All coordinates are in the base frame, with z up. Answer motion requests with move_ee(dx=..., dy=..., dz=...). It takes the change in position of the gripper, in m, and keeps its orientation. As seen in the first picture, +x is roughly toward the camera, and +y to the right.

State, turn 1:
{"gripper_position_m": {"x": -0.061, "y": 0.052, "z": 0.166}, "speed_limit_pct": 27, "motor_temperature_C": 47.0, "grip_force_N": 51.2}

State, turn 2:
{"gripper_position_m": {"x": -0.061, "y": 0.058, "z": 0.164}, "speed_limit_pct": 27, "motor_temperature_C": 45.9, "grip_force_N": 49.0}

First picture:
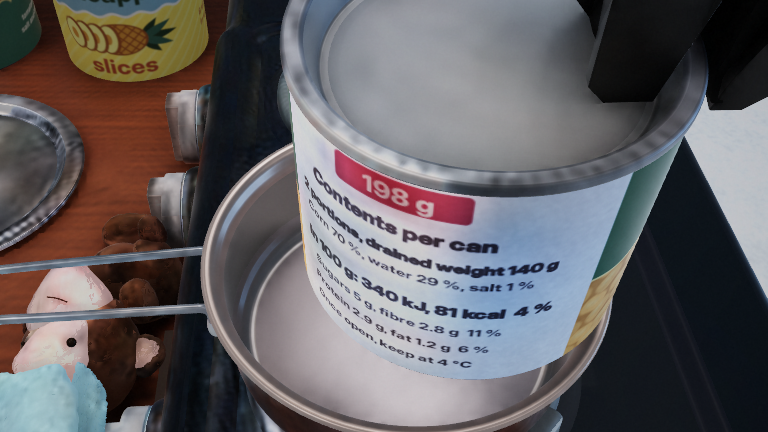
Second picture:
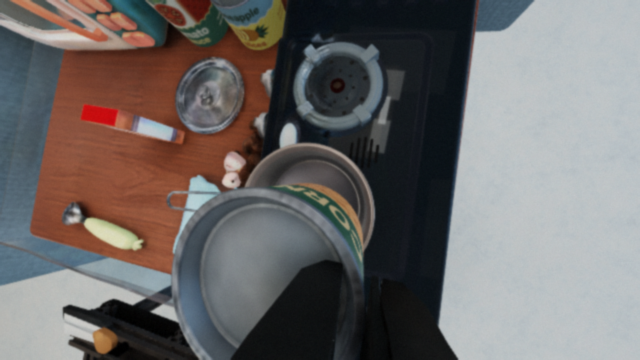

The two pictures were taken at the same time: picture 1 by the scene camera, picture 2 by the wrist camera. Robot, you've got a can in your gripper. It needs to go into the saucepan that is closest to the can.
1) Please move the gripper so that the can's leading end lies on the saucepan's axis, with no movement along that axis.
move_ee(dx=-0.011, dy=-0.010, dz=0.000)
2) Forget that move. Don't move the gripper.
move_ee(dx=0.000, dy=0.000, dz=0.000)
